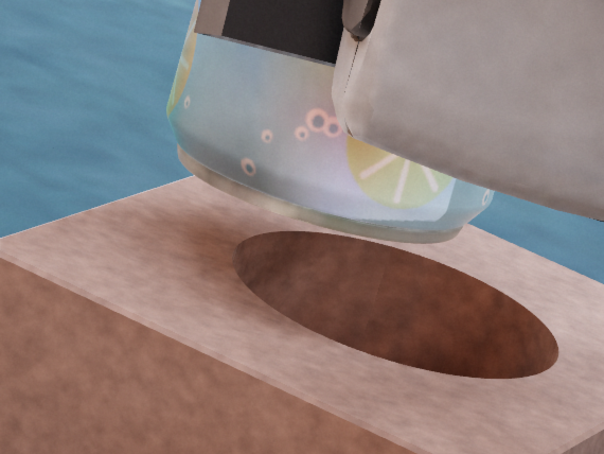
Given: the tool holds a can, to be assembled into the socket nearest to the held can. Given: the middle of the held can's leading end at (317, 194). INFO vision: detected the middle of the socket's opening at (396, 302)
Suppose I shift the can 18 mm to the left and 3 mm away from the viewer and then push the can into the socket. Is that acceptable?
Not yet. That move goes the wrong way. Swing the can's top 5° toward the viewer, pivoting on its lower end. Move the can 18 mm to the right and 3 mm away from the viewer. Then guide it straight in.
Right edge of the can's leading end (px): (461, 237)
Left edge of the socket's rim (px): (230, 249)
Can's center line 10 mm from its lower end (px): (334, 137)
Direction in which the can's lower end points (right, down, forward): [-0.28, 0.94, 0.20]
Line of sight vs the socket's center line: 72°
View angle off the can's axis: 78°
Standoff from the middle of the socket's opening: 14 mm
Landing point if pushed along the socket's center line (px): (292, 274)
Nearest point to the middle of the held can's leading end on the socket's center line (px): (422, 223)
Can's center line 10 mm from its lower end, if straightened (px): (335, 139)
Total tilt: 6°
